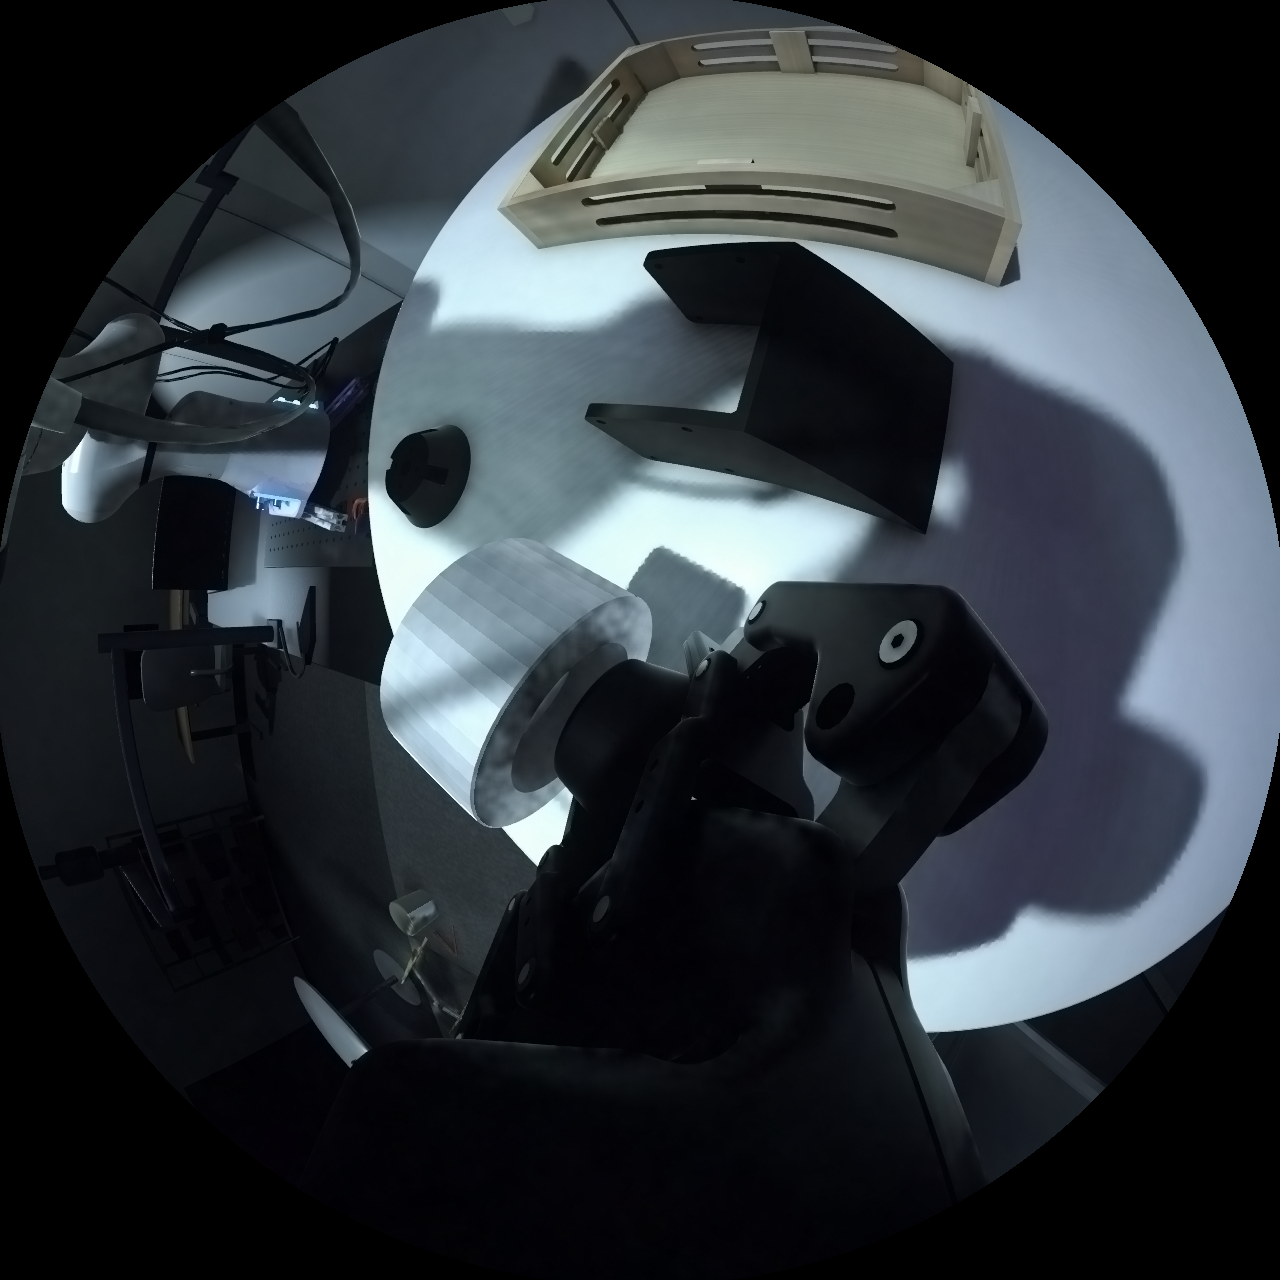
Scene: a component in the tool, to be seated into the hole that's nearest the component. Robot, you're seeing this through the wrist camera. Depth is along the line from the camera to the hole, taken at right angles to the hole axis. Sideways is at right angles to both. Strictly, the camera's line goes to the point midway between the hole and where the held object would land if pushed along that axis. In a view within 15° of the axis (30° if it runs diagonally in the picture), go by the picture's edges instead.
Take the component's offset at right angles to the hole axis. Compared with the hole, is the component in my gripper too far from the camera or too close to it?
It's too far from the camera.
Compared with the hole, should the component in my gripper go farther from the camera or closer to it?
It should go closer to the camera.
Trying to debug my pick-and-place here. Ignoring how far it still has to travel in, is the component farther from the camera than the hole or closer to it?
Farther
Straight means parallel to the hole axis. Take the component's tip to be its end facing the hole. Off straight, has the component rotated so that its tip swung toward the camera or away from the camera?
Away from the camera
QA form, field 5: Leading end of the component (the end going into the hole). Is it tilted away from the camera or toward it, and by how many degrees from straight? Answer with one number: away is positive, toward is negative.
3°
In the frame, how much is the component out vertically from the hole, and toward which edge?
5.2 mm, toward the top edge
